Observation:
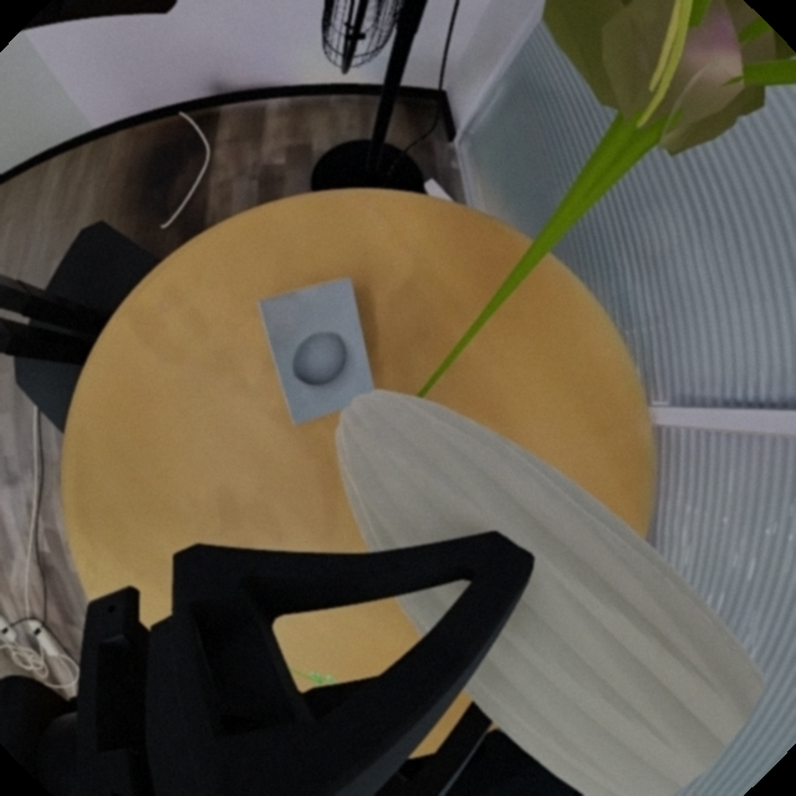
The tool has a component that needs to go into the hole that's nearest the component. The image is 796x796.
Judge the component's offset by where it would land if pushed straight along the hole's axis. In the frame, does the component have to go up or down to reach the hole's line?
It has to go up in the frame.
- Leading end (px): (375, 428)
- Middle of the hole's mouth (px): (325, 363)
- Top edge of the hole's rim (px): (323, 331)
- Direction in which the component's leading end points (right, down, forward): [-0.39, -0.29, 0.87]
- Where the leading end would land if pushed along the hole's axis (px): (323, 371)
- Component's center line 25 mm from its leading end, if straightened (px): (390, 444)
